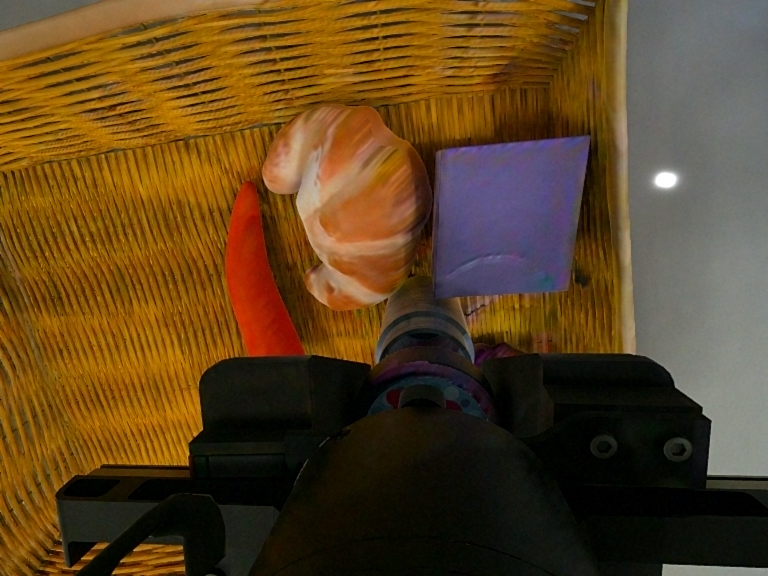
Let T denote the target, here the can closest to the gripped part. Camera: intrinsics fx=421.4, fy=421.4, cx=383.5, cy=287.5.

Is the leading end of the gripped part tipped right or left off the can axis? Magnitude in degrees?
1 degree right
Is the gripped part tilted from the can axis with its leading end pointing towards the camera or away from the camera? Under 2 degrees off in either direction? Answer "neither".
Away
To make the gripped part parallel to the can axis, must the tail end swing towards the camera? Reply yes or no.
No
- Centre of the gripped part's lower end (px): (425, 411)
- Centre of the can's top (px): (425, 372)
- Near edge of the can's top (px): (423, 327)
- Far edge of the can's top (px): (426, 413)
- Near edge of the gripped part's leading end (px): (423, 345)
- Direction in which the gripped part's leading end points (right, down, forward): [0.09, -0.19, 0.98]
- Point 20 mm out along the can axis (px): (425, 397)
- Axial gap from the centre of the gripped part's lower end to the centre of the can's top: 29 mm
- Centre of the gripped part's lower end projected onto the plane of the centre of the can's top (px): (424, 373)
